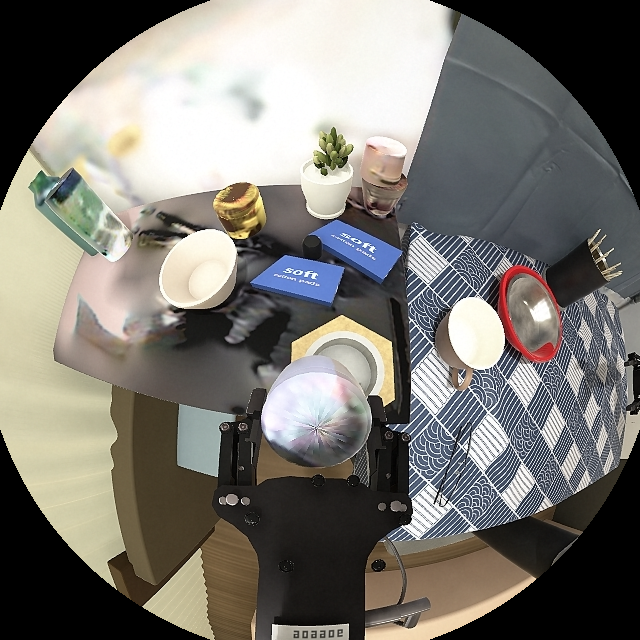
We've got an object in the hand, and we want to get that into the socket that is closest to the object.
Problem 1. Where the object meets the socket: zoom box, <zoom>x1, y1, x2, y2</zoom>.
<zoom>180, 270, 400, 490</zoom>
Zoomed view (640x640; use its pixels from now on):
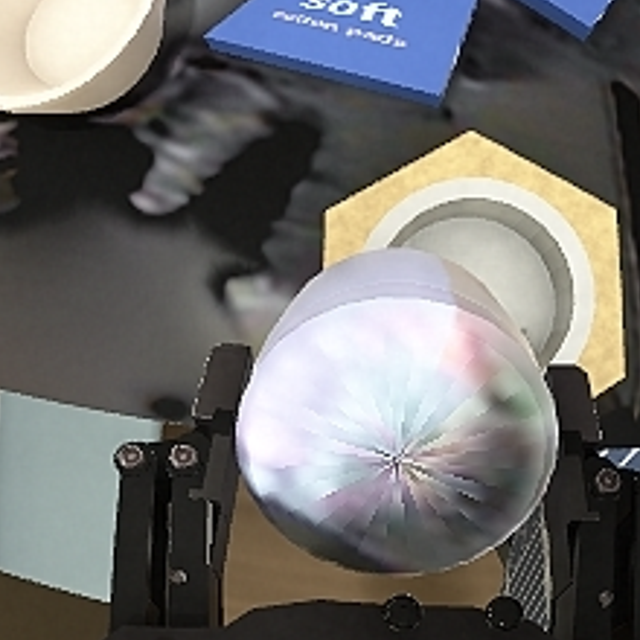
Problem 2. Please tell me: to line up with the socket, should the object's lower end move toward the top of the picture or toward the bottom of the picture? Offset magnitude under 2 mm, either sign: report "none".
Up
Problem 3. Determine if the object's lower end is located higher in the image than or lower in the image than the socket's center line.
Lower
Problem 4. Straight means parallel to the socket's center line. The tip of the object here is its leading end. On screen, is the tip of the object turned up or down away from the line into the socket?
up
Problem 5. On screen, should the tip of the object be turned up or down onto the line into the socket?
down
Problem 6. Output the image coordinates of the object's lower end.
(395, 365)
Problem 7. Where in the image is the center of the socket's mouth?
(475, 296)
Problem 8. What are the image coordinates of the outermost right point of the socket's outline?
(574, 293)
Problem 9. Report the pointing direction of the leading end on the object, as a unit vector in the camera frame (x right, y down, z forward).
[-0.02, -0.03, 1.00]
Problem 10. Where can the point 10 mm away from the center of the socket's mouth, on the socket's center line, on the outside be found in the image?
(478, 292)
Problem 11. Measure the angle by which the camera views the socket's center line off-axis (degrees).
8°
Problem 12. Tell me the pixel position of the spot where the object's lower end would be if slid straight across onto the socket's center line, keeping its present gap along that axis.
(489, 282)
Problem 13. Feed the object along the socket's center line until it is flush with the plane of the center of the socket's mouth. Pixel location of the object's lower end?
(398, 364)
